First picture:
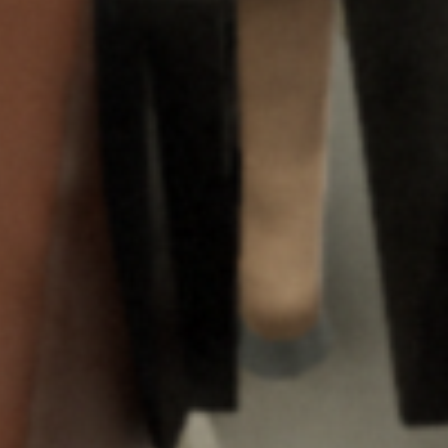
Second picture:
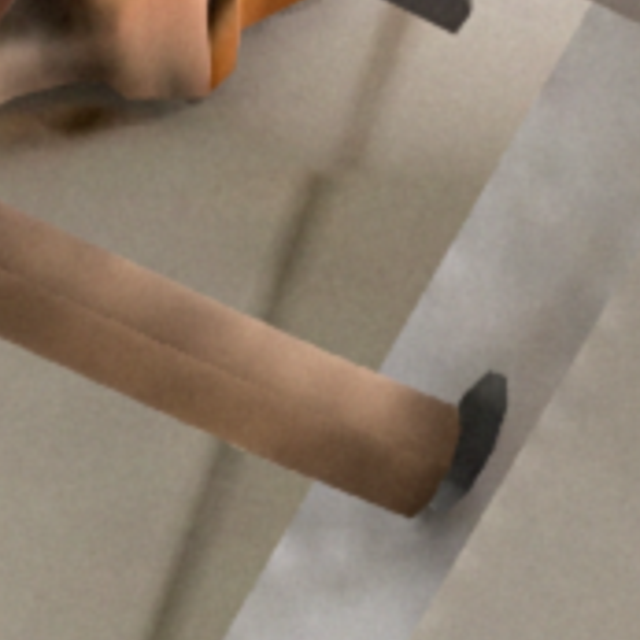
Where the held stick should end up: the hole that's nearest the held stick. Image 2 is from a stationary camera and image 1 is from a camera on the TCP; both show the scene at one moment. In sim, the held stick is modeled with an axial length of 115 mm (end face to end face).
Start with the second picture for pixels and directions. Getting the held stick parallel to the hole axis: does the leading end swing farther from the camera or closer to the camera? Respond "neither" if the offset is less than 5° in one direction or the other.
neither

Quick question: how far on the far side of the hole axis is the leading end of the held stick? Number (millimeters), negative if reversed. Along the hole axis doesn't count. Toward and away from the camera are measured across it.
1.5

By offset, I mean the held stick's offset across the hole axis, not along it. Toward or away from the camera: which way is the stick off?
Away from the camera

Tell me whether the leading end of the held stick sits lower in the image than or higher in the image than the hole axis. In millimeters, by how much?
Lower, 2.1 mm

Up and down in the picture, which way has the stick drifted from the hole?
Down
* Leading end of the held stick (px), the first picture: (280,307)
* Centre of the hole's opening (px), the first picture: (280,336)
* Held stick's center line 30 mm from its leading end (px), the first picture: (281,64)
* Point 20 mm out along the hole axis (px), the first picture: (277,197)
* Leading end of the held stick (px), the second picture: (431,462)
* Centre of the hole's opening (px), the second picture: (467,440)
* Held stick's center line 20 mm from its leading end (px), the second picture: (131,331)
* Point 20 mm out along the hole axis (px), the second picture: (171,306)
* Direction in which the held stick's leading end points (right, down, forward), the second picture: [0.88, 0.38, 0.28]
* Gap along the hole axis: 1.0 mm
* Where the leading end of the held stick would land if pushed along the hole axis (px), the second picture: (445,468)
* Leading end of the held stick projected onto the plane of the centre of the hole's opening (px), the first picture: (280,313)

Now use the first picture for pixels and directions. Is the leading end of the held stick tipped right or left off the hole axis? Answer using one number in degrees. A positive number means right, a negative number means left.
-1
